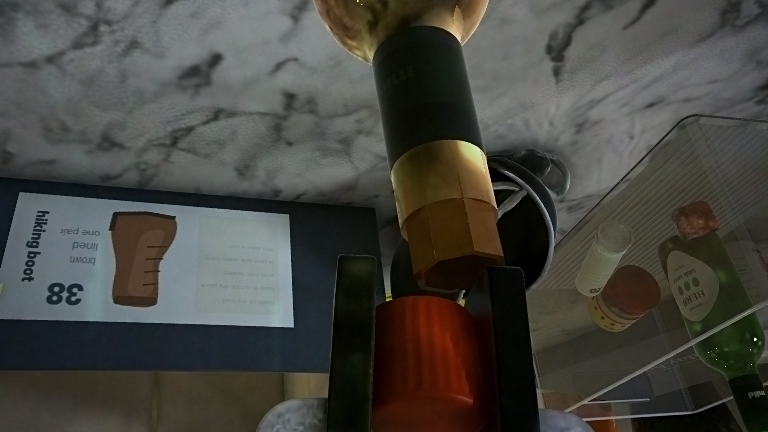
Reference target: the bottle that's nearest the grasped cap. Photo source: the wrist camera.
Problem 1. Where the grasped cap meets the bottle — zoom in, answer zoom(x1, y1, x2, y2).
zoom(250, 142, 540, 432)
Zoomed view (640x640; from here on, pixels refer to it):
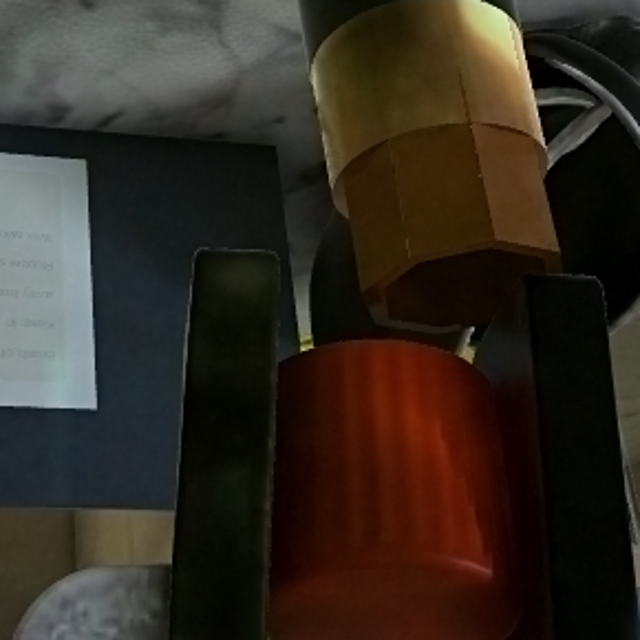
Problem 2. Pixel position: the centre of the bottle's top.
(463, 289)
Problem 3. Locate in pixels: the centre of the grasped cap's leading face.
(370, 406)
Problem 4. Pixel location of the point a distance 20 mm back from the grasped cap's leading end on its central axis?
(386, 616)
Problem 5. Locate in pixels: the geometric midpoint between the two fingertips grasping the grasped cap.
(380, 304)
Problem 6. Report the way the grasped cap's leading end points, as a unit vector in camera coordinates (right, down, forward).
[-0.03, -0.76, 0.65]
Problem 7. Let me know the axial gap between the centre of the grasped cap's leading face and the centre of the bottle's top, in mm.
6.4 mm
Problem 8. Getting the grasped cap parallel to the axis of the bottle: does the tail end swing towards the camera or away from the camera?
away
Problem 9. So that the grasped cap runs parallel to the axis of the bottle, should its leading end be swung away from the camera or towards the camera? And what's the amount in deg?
towards, 11 deg
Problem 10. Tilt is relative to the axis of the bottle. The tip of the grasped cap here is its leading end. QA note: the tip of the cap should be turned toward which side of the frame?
Left
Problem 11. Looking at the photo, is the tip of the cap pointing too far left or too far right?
It's pointing too far right.
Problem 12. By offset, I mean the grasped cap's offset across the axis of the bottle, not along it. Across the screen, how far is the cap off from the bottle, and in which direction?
10.1 mm to the left
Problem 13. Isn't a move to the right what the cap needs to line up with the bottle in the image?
Yes
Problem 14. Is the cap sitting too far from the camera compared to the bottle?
Yes
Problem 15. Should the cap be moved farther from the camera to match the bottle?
No
